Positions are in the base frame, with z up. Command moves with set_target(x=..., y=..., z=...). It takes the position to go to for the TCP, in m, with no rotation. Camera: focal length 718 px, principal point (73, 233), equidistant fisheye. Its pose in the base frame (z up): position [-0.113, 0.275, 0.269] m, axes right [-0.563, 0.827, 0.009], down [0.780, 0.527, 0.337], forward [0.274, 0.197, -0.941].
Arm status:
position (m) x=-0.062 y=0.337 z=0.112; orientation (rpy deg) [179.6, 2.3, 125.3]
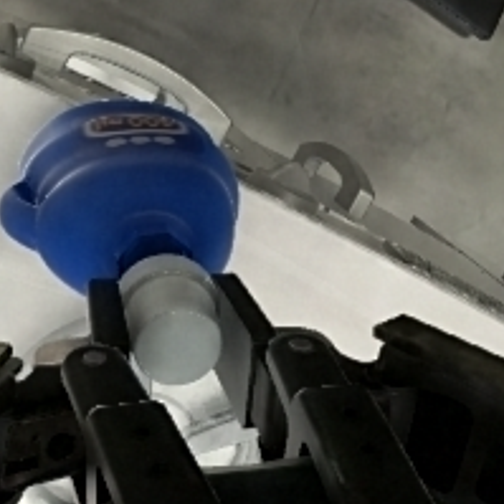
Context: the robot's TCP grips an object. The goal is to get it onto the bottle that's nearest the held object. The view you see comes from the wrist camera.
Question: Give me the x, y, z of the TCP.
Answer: x=-0.062 y=0.337 z=0.112
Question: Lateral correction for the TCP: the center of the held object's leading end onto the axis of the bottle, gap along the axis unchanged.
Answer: set_target(x=-0.066, y=0.333, z=0.112)
